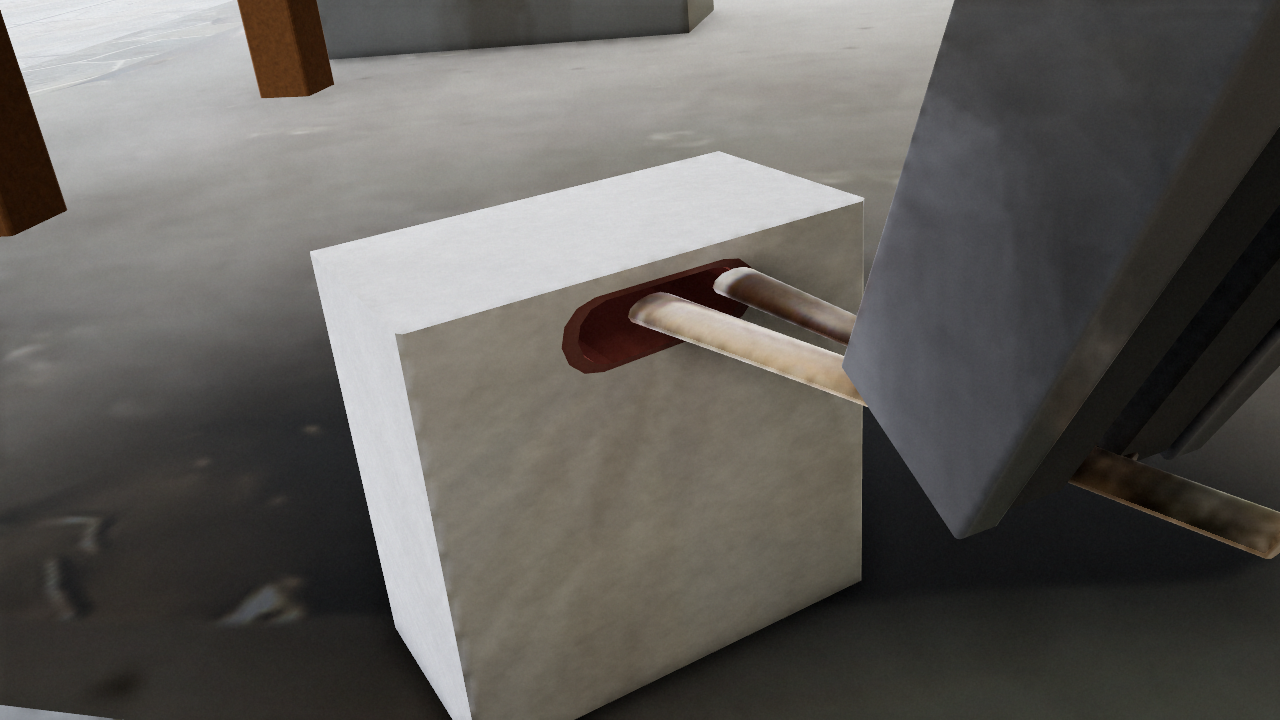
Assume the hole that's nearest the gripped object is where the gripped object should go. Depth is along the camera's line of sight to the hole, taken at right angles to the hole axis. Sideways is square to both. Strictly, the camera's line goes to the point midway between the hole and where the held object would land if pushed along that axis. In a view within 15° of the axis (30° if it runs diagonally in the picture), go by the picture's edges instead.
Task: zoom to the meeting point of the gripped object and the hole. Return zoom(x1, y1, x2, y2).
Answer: zoom(470, 50, 900, 480)
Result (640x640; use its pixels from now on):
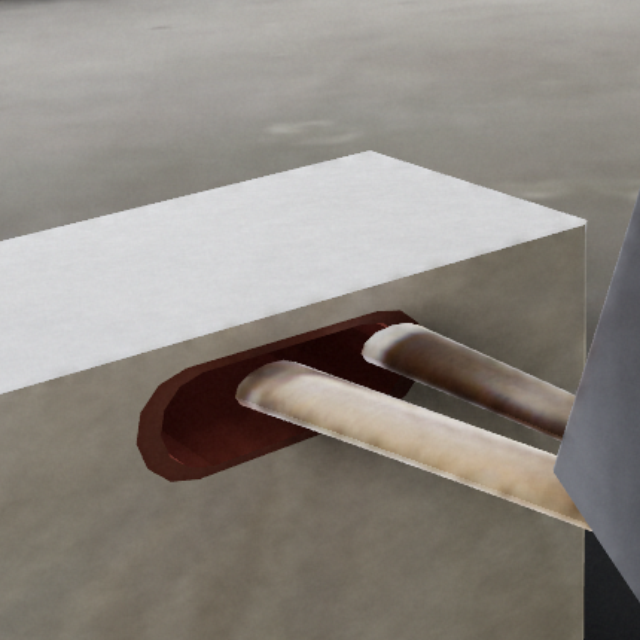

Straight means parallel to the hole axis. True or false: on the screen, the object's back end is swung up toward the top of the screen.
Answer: True

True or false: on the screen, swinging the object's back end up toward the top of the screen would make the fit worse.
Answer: True

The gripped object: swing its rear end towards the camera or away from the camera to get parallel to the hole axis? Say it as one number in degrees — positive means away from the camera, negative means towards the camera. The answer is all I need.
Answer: -1

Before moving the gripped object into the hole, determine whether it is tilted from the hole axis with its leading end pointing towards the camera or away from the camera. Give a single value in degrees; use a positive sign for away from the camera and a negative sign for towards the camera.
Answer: -1

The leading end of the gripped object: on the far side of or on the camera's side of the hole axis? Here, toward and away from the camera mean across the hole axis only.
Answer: Far side

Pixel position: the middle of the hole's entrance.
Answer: [287, 394]

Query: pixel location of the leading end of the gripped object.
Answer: [326, 362]

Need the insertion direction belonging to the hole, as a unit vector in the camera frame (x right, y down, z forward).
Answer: [-0.51, -0.34, 0.79]

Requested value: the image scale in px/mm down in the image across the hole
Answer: 10.3

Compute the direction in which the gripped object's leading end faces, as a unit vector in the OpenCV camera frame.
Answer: [-0.56, -0.28, 0.78]

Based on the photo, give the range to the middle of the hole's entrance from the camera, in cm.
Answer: 15.6 cm

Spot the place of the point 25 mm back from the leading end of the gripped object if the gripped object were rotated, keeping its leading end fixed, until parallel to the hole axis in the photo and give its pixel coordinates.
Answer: [488, 447]

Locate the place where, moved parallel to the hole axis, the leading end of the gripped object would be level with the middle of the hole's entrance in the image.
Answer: [317, 357]

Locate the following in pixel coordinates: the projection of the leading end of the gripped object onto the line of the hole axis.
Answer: [296, 399]

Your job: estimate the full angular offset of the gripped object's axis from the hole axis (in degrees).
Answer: 4°
